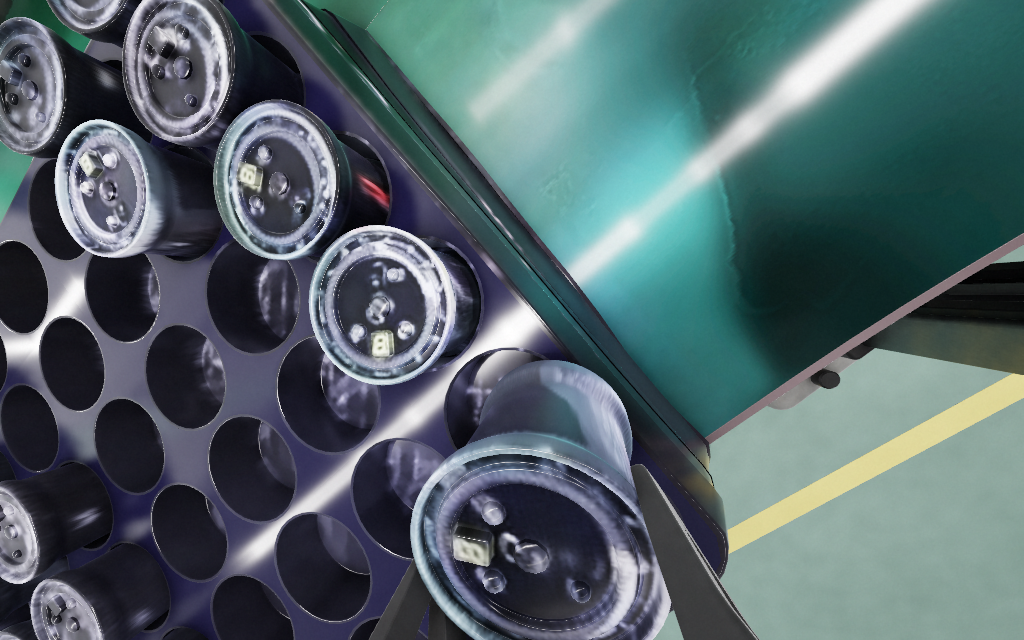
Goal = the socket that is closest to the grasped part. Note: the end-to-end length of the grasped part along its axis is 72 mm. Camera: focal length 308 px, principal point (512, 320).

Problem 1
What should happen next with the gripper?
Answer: Tilt the grasped part's back end 6 degrees to the near side, pivoting on its leading end. Move the grasped part 23 mm left and 8 mm to the far side. Then push it straight in.

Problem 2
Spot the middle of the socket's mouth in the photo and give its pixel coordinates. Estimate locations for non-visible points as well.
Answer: (509, 417)

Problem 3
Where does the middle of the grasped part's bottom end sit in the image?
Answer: (553, 426)

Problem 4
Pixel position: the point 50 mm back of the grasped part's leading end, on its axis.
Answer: (540, 504)

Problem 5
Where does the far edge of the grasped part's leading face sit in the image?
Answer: (532, 483)

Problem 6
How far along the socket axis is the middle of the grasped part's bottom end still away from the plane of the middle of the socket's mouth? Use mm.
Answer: 7 mm

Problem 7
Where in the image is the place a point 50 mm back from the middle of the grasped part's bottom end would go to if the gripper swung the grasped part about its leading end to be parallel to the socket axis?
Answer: (542, 489)

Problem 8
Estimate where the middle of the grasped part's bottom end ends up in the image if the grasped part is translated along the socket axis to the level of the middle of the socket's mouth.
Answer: (554, 420)
